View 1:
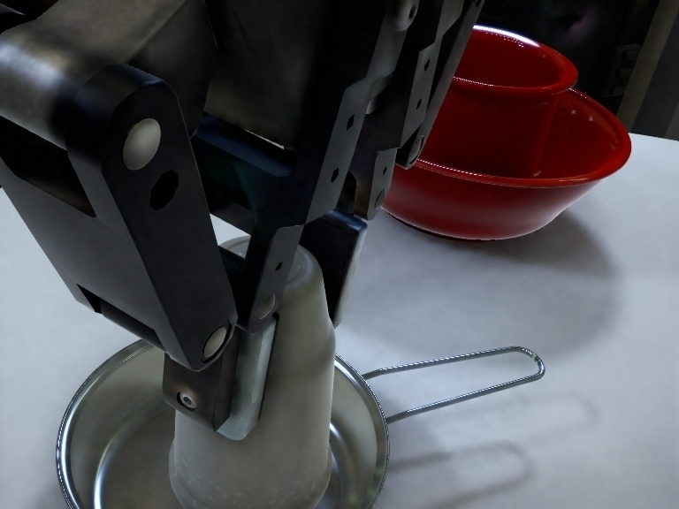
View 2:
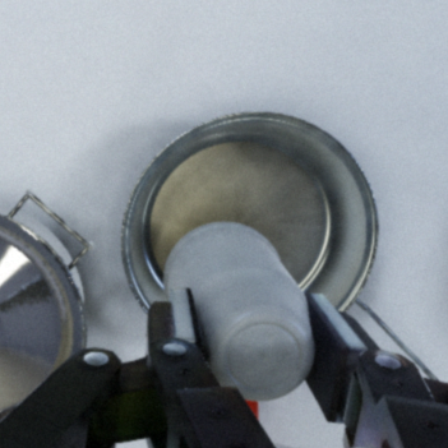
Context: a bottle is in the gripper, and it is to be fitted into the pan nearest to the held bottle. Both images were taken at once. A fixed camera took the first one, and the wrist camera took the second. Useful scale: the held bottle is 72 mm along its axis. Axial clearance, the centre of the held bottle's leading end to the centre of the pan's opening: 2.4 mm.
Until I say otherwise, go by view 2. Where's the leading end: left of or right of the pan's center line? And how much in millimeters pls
left, 9.8 mm

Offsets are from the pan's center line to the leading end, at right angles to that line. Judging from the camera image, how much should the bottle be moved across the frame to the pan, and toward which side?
9.8 mm toward the right

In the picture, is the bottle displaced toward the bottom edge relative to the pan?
Yes

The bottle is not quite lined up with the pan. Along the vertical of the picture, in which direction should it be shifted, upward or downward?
Upward

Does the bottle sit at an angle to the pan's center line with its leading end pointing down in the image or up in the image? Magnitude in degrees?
down, 0.9 deg
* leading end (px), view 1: (251, 464)
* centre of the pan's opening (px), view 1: (229, 427)
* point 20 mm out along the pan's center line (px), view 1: (232, 381)
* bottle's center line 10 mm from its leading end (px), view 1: (252, 441)
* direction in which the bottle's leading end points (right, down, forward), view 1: [-0.11, 0.81, 0.57]
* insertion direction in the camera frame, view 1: [-0.12, 0.81, 0.57]
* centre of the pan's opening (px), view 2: (247, 243)
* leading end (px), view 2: (221, 278)
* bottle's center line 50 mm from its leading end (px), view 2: (246, 326)
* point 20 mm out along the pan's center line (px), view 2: (259, 256)
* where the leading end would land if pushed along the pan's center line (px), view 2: (220, 276)
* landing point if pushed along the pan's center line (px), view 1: (250, 470)
